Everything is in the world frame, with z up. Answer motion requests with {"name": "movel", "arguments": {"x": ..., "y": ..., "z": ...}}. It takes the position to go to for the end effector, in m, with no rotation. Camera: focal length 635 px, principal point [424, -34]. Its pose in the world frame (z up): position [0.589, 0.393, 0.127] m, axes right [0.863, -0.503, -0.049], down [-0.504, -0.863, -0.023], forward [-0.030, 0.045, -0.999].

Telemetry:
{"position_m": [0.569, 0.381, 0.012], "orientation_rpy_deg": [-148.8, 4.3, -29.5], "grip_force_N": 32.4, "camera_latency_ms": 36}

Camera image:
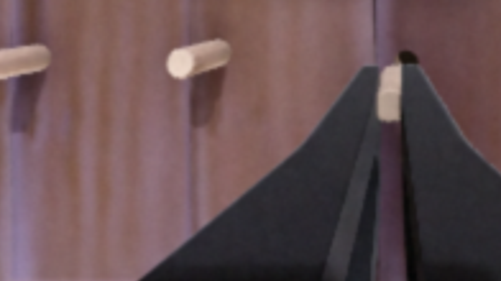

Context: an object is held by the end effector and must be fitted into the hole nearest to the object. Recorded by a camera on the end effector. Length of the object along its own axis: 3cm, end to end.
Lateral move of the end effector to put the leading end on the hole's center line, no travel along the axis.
{"name": "movel", "arguments": {"x": 0.573, "y": 0.382, "z": 0.012}}
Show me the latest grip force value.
32.4 N
